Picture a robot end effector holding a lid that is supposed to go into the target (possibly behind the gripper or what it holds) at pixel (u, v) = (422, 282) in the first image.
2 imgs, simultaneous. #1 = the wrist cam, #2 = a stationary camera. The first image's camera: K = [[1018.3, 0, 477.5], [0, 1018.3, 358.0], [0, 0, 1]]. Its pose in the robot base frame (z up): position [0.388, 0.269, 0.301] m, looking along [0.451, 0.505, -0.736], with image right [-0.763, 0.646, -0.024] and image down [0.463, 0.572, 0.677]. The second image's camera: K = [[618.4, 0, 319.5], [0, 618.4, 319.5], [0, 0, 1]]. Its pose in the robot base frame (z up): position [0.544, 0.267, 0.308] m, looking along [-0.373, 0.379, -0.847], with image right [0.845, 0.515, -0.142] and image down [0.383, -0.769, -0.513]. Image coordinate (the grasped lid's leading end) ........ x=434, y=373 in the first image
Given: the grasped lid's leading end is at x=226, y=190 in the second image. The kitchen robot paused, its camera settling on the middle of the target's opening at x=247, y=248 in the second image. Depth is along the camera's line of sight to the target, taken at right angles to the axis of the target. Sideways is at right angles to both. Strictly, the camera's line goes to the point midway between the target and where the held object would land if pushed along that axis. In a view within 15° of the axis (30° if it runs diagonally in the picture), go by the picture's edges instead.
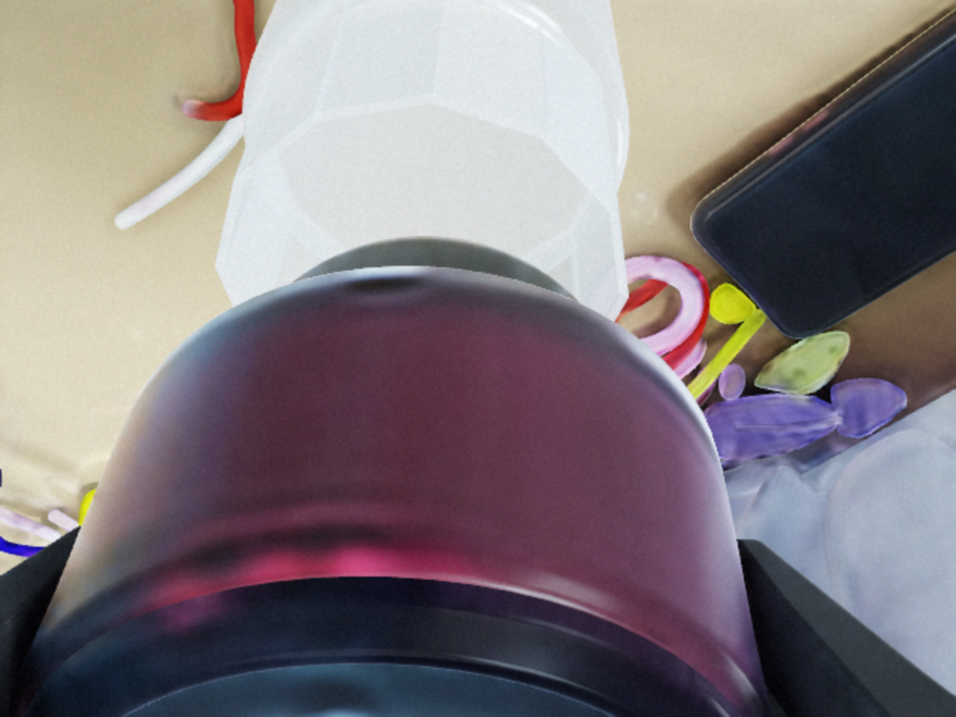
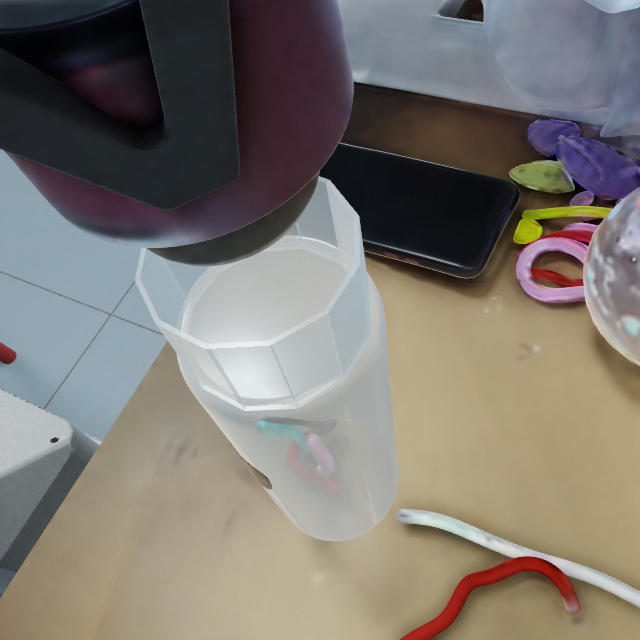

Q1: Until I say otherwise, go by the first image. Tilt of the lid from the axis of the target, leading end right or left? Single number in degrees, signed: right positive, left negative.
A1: 0
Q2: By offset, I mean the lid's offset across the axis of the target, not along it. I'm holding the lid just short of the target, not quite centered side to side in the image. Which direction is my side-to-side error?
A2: Rightward.
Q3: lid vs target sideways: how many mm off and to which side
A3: 3 mm, right
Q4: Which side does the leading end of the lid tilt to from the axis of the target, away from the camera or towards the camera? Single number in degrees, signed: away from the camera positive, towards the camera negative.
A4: 4
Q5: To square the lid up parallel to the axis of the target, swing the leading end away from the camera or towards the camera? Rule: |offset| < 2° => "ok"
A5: towards
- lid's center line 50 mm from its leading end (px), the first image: x=405, y=697
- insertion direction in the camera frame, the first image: [0.02, -0.68, 0.74]
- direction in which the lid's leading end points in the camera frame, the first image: [0.02, -0.63, 0.78]
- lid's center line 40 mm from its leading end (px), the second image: x=156, y=48
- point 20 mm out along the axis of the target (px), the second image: x=227, y=197
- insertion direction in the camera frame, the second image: [0.14, 0.51, 0.85]
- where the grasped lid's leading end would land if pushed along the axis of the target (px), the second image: x=246, y=240
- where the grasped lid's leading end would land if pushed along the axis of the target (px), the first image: x=441, y=284
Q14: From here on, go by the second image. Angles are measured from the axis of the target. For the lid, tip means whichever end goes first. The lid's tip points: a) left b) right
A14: b
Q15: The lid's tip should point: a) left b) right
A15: a
